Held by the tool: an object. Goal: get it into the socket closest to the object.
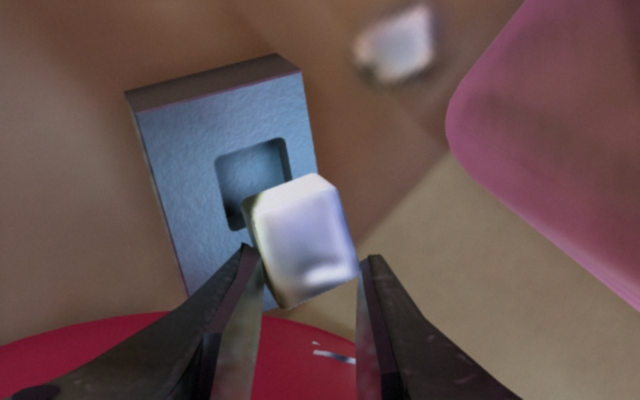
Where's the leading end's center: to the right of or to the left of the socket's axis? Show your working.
Leading end at (292, 230), socket at (256, 185)
Gap along the axis ≈ 33.4 mm
Pushed straight in, it lands at (251, 177)
Its miss has a component of 5.4 px left
Scale that way ≈ 3.61 px/mm
Offset = 5.4 / 3.61 = 1.5 mm
Answer: left
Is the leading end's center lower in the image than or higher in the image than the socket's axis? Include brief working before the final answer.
Leading end at (292, 230), socket at (256, 185)
Gap along the axis ≈ 33.4 mm
Pushed straight in, it lands at (251, 177)
Its miss has a component of 8.7 px toward the top of the picture
Scale that way ≈ 3.41 px/mm
Offset = 8.7 / 3.41 = 2.6 mm
Answer: higher
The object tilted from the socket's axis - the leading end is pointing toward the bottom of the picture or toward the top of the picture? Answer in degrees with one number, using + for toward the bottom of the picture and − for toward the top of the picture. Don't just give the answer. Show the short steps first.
Leading end at (292, 230)
10 mm back along its center line: (303, 242)
If it were straight, that would be at (308, 250)
The difference has a component of 8.9 px toward the top of the picture
At about 4.11 px/mm, that's 8.9 / 4.11 = 2.2 mm
Its rear end leans asin(2.2 / 10) = 13° that way, so its leading end points toward the bottom of the picture
Answer: 13
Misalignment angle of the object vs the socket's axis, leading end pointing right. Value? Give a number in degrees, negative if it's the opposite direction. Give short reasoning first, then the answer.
Leading end at (292, 230)
10 mm back along its center line: (303, 242)
If it were straight, that would be at (308, 250)
The difference has a component of 4.4 px left
At about 4.46 px/mm, that's 4.4 / 4.46 = 1.0 mm
Its rear end leans asin(1.0 / 10) = 6° that way, so its leading end points right
Answer: 6
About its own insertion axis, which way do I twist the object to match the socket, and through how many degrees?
Clockwise, through 3 degrees.
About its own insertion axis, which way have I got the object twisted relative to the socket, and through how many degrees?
Counterclockwise, through 3 degrees.
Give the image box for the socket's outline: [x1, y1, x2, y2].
[211, 135, 298, 232]
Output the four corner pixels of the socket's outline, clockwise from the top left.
(211, 156), (284, 135), (298, 210), (230, 232)
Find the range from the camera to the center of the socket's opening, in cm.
18.4 cm
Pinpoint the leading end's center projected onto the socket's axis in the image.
(298, 239)
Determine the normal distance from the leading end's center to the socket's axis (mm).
2.9 mm
